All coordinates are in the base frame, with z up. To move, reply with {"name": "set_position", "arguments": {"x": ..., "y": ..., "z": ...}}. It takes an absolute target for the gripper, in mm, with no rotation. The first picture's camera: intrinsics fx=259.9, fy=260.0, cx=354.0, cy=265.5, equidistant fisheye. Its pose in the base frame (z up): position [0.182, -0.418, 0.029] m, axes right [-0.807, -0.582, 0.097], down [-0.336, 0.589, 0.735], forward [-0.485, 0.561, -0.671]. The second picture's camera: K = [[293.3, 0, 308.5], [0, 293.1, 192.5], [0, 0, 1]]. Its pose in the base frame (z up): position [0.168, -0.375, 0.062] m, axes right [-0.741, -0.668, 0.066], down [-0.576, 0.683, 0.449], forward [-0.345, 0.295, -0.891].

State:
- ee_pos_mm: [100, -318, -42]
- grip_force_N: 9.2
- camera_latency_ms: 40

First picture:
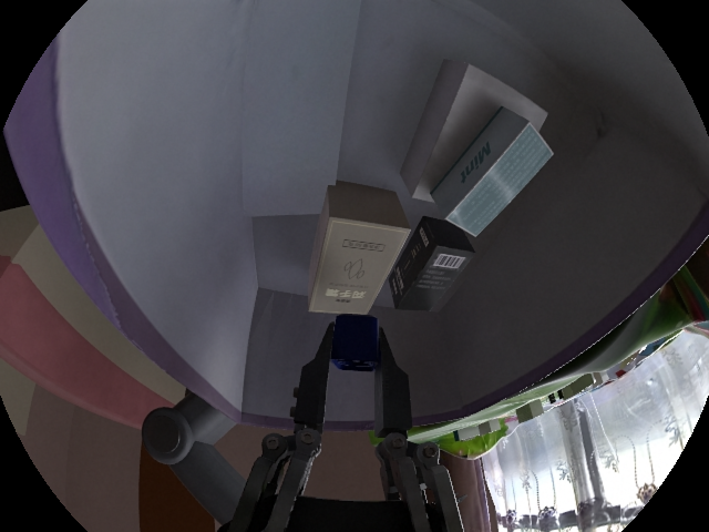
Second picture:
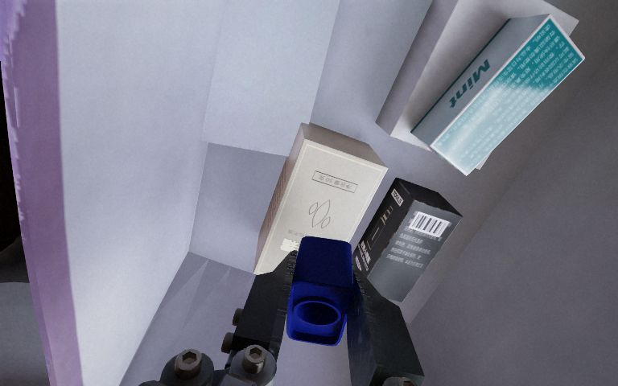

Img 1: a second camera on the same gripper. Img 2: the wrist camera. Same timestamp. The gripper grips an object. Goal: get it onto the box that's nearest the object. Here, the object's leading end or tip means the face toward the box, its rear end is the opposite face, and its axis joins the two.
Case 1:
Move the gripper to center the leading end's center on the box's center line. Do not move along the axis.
{"name": "set_position", "arguments": {"x": 100, "y": -318, "z": -42}}

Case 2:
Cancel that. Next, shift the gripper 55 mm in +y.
{"name": "set_position", "arguments": {"x": 100, "y": -263, "z": -42}}

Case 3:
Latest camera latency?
40 ms
